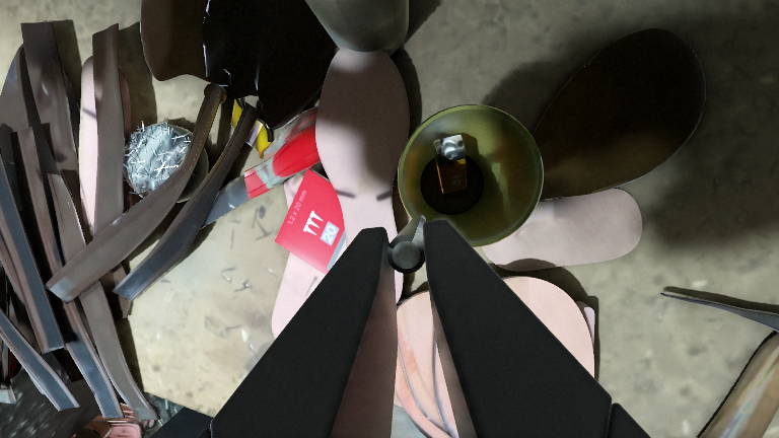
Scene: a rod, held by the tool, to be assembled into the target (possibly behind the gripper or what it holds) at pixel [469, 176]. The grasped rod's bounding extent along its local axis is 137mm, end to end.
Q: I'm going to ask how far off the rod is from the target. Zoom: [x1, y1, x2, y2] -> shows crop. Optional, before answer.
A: [280, 0, 670, 390]
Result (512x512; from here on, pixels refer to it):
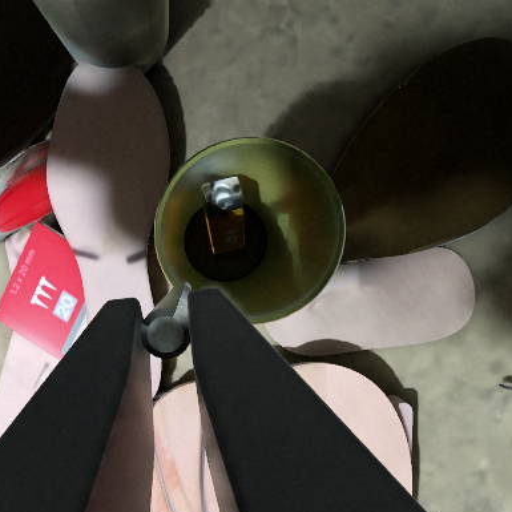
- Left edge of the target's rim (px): (158, 232)
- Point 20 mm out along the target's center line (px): (255, 229)
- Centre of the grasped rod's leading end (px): (183, 287)
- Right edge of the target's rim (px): (341, 231)
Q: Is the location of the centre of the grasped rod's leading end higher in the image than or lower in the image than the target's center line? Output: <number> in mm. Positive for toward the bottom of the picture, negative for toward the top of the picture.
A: 22
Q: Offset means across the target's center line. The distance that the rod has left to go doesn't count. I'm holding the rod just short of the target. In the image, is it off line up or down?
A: down
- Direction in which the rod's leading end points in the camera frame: [0.10, -0.04, 0.99]
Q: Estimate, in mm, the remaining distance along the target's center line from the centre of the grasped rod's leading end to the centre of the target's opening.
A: Unclear when looking along the axis: probably 0 to 19 mm. A side view would help.
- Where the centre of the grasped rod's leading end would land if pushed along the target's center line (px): (183, 287)
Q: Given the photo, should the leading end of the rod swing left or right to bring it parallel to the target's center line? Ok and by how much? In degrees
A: 0.3 deg left
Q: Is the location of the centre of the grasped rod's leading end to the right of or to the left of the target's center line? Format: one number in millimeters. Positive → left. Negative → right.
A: 25
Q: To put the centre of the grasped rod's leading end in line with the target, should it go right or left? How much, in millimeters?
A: 25 mm right
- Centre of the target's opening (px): (248, 232)
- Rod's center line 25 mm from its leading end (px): (182, 290)
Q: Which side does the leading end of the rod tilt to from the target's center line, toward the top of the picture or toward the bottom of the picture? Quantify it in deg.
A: 1.4 deg down
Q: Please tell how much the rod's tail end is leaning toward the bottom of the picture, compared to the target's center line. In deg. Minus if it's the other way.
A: -1.4
